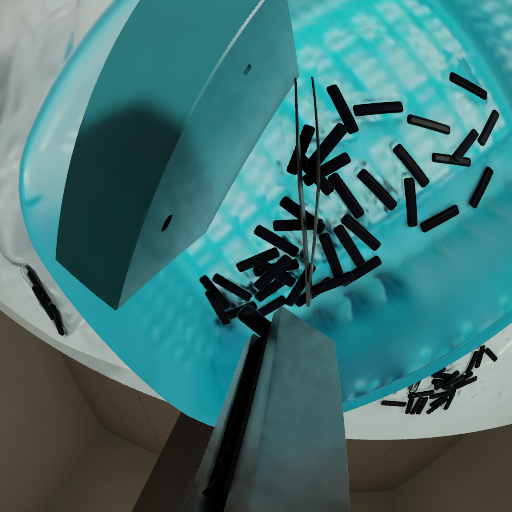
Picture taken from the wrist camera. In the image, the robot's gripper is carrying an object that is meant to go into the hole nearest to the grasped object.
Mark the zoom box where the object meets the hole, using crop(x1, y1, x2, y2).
crop(90, 180, 340, 430)
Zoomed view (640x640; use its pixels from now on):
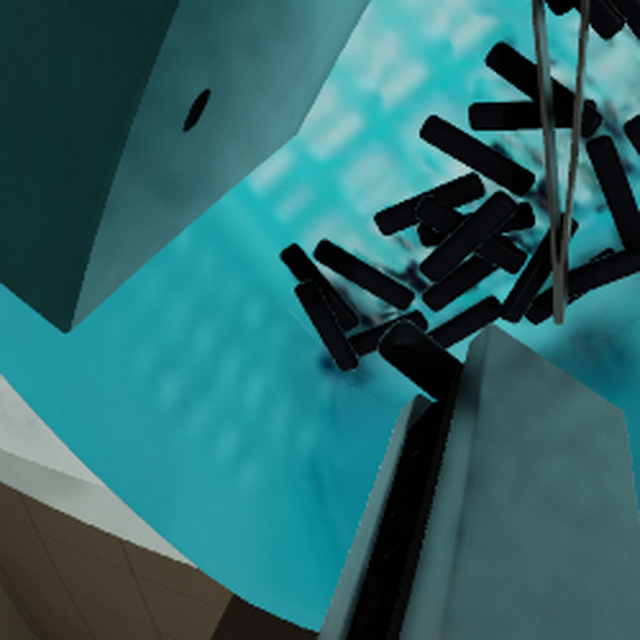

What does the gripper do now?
Tilt the object's rear end 8° toward the top of the picture and 4° to the far side, pivoting on its leading end. Shift the object 9.5 mm toward the top of the picture and 4.0 mm to the far side. Then slide it straight in.

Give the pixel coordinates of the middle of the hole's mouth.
(196, 110)

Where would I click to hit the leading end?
(386, 331)

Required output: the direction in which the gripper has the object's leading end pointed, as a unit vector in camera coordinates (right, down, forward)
[-0.77, -0.63, 0.04]

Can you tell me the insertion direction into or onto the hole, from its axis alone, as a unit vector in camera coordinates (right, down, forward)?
[-0.84, -0.54, -0.05]

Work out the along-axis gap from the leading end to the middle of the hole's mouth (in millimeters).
32.9

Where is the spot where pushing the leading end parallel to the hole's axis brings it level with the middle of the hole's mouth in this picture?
(143, 172)

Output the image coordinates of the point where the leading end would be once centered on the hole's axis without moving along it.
(427, 259)
